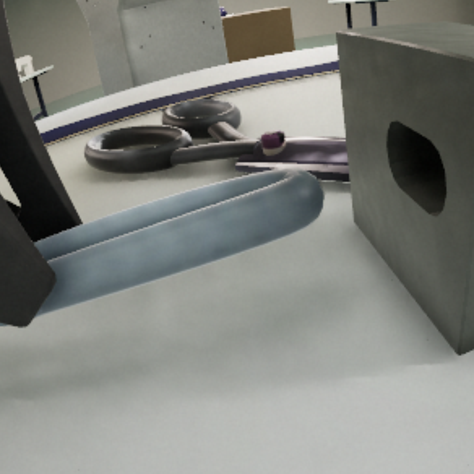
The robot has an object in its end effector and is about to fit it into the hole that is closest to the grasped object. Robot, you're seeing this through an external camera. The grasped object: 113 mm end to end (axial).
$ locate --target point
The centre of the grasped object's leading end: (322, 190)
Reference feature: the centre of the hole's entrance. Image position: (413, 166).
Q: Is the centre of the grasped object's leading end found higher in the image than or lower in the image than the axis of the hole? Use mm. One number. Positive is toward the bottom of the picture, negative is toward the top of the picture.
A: 0

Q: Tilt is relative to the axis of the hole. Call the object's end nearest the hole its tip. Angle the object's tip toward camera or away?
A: away

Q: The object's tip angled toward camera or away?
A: toward

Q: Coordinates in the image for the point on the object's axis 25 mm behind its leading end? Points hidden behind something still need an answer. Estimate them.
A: (191, 227)

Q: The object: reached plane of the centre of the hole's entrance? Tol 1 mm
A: no

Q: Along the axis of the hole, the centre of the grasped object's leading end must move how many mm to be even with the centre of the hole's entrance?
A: 19 mm

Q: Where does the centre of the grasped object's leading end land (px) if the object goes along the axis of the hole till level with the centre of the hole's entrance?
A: (413, 168)

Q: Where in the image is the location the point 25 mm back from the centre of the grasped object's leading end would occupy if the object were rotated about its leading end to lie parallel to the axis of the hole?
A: (188, 226)
